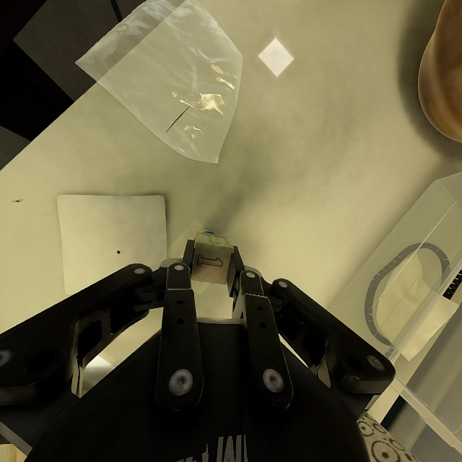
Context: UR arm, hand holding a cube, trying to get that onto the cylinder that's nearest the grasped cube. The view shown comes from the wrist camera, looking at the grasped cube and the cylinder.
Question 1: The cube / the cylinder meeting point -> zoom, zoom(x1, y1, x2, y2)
zoom(150, 180, 250, 280)
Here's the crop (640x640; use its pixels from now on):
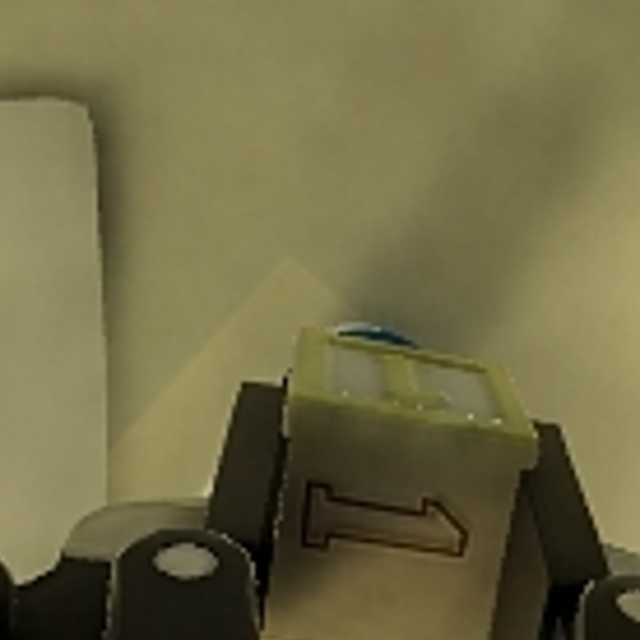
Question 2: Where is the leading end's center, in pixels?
(383,447)
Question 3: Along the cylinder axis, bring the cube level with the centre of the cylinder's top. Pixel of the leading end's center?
(375,427)
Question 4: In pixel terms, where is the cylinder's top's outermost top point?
(363,327)
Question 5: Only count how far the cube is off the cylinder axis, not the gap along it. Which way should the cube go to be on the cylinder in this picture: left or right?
left
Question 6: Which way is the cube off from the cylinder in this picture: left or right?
right
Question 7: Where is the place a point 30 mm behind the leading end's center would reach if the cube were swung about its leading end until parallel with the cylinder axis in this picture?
(397,479)
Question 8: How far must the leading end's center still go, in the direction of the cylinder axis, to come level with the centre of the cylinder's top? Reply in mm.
Can't tell exactly when looking along the axis: roughly 16 to 36 mm. A side view would settle it.
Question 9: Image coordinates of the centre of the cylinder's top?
(364,415)
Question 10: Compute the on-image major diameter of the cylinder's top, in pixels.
178 px
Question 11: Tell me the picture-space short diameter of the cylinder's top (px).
171 px
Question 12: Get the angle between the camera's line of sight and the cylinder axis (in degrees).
6°
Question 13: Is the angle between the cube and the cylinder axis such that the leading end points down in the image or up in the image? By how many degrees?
up, 13°
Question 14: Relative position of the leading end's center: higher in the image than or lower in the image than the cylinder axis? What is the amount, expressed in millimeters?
lower, 1.9 mm
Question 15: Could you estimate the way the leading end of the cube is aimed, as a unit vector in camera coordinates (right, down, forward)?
[-0.15, -0.24, 0.96]
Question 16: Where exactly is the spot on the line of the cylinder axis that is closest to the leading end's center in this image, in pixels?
(370,434)
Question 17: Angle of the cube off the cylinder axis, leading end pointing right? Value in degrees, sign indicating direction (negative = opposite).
1
